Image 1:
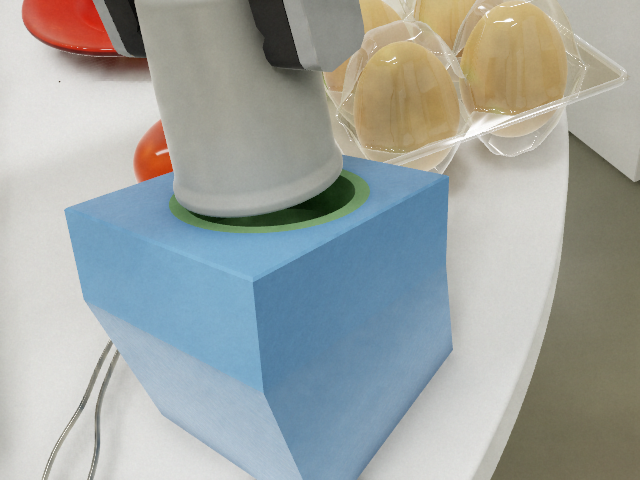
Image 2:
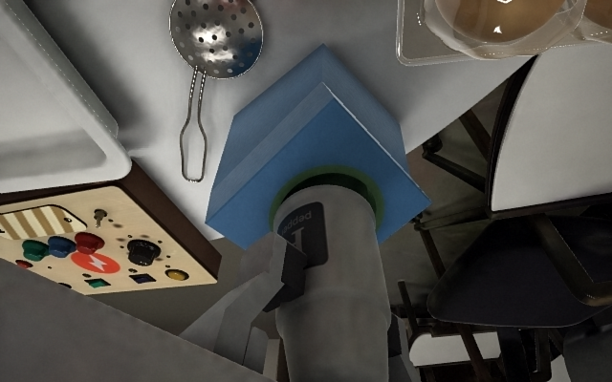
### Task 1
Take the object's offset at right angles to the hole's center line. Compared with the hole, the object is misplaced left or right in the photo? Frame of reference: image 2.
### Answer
Left

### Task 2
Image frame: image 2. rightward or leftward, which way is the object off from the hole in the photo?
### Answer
leftward

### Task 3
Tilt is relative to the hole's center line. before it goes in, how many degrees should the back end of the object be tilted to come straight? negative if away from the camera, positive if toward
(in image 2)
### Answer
+4°

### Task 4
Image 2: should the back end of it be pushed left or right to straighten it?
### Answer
right
